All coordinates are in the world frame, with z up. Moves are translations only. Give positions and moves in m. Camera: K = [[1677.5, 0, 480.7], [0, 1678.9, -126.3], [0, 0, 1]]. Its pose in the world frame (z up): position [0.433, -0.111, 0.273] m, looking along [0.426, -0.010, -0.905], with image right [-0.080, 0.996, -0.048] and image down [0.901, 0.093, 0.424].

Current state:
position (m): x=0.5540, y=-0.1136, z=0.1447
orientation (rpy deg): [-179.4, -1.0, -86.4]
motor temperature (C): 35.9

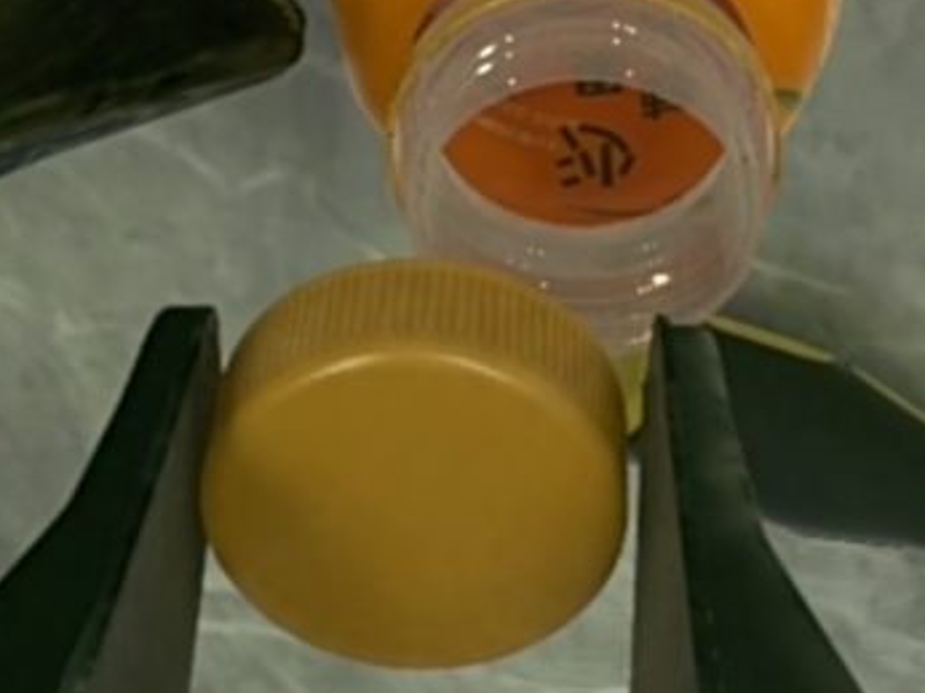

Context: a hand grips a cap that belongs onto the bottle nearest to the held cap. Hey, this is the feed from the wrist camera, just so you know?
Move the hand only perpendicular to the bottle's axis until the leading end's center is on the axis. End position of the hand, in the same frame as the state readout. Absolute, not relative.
x=0.5323, y=-0.0999, z=0.1447
